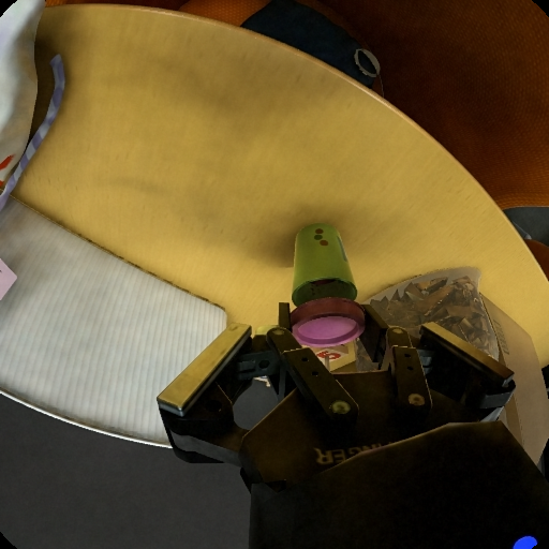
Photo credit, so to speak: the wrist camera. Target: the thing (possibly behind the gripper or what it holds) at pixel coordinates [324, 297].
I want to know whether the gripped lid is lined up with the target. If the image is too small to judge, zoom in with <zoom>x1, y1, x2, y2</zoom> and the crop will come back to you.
<zoom>280, 270, 390, 380</zoom>
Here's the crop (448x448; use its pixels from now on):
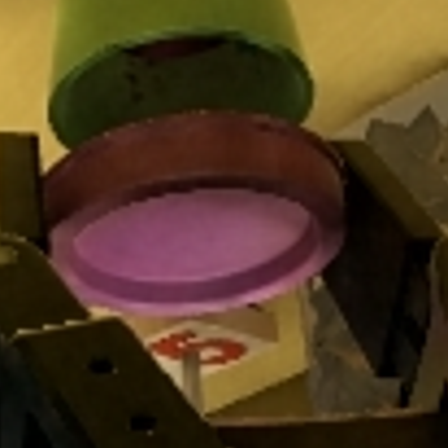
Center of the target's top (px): (182, 111)
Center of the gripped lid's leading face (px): (189, 200)
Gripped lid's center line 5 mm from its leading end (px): (192, 228)
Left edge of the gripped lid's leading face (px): (33, 217)
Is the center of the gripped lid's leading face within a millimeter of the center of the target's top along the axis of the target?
No
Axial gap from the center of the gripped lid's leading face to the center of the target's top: 17.5 mm
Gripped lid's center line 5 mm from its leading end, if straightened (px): (191, 229)
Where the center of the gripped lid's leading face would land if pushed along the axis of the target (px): (180, 104)
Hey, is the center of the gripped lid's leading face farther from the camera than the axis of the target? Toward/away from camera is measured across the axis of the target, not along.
No
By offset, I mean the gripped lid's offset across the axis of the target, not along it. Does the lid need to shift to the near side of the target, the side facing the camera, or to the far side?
far
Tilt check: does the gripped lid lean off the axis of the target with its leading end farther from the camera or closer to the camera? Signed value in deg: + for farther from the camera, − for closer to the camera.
1.1
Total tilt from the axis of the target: 1.3 degrees
